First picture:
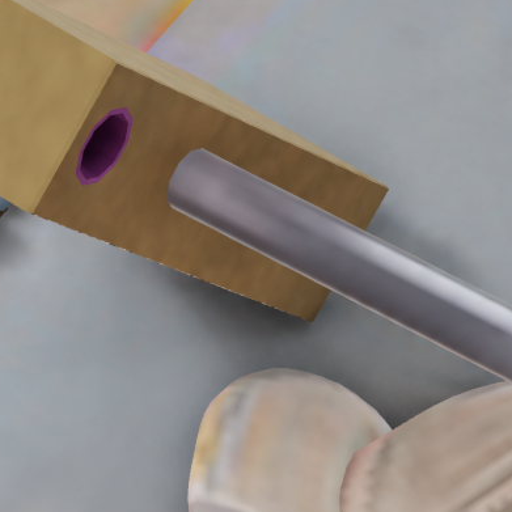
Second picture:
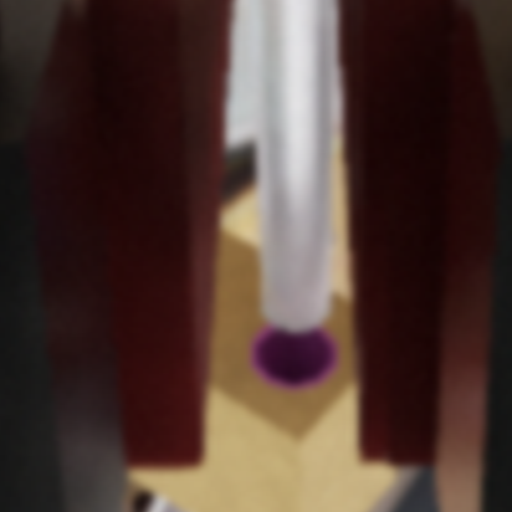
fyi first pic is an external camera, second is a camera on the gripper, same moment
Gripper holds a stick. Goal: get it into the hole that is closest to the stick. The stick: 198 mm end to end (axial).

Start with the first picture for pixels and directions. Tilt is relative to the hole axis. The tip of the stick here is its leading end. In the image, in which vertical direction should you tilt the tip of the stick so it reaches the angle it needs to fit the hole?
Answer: Up
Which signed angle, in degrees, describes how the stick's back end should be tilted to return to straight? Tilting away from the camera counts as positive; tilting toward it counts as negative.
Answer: +3°
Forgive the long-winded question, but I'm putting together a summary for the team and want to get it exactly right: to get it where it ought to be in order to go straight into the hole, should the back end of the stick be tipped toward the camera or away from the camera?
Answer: Away
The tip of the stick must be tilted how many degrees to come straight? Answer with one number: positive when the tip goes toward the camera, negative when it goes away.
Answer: +3°
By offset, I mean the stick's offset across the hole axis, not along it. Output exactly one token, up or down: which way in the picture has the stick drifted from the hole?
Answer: up
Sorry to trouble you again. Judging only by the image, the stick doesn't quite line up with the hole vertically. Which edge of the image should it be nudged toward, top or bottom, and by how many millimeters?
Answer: Bottom, 2 mm
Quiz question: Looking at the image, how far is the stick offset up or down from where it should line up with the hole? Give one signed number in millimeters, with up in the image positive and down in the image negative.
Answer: +2 mm
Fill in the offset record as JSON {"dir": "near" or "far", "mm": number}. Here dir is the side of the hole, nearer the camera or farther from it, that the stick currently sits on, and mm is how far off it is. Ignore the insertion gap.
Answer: {"dir": "near", "mm": 2}
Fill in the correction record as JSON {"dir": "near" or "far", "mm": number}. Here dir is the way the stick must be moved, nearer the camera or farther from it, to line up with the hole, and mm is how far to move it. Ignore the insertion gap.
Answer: {"dir": "far", "mm": 2}
